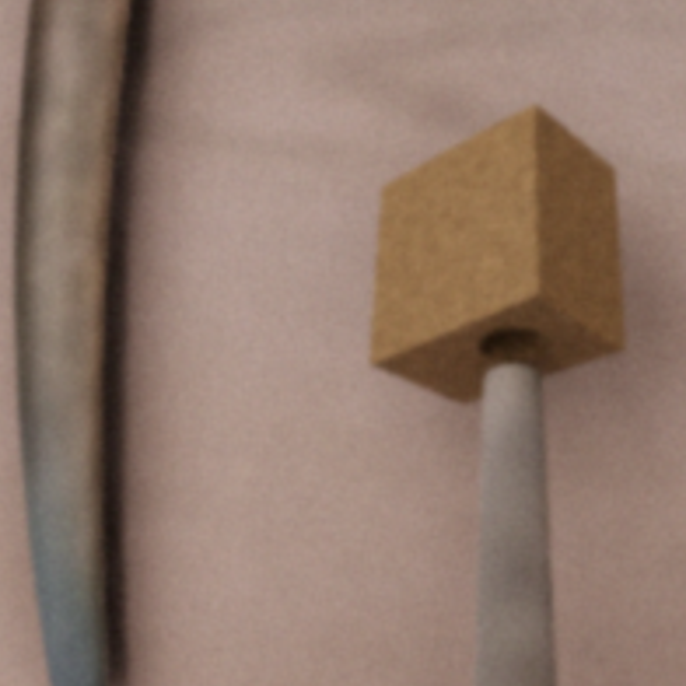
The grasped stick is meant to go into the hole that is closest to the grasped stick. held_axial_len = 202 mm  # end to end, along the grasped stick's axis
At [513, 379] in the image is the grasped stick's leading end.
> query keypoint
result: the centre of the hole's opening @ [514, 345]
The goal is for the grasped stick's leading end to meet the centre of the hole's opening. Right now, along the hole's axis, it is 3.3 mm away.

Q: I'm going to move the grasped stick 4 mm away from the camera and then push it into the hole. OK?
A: Not yet. That move goes the wrong way. Tilt the grasped stick's rear end 8° away from the camera, pivoting on its leading end. Move the grasped stick 4 mm toward the camera. Then slide it straight in.
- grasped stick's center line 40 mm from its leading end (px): [515, 659]
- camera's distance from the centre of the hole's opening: 12.7 cm
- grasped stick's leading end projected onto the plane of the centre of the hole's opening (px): [513, 358]
